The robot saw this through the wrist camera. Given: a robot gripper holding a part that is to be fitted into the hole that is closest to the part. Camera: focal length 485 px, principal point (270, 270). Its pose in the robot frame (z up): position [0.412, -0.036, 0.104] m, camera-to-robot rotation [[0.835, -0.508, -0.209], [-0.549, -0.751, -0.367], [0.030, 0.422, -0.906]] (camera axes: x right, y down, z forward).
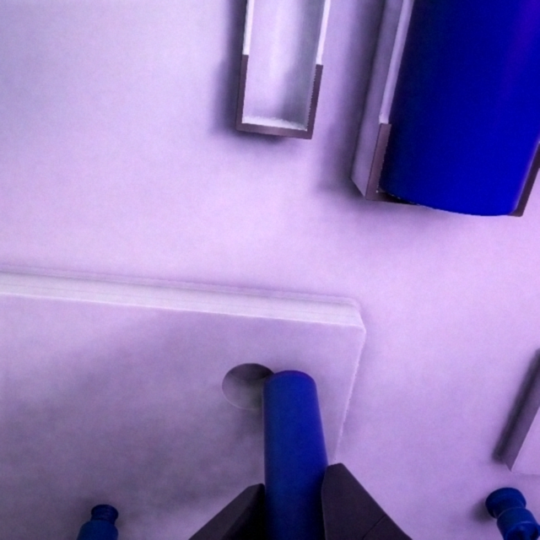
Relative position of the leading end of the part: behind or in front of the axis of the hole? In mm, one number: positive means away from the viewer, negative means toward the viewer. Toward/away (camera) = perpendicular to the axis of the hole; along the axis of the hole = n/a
-1
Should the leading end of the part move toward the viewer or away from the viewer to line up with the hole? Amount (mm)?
Away, 1 mm
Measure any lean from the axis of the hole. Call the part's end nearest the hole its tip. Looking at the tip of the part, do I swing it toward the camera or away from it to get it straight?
Away
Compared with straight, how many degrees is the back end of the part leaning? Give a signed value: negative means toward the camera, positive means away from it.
+8°
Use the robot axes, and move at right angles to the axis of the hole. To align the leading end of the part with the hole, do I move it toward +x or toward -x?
-x
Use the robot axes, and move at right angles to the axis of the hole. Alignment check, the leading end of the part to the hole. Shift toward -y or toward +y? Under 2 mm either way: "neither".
+y
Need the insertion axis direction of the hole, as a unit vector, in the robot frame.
[0.00, 0.00, -1.00]
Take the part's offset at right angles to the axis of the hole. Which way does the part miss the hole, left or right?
right
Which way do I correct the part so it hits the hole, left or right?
left
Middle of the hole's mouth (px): (250, 387)
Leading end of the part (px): (289, 388)
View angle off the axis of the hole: 39°
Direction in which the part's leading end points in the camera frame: [-0.03, -0.54, 0.84]
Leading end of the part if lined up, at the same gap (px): (250, 393)
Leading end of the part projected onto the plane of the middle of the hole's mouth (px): (288, 382)
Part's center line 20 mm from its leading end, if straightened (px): (294, 439)
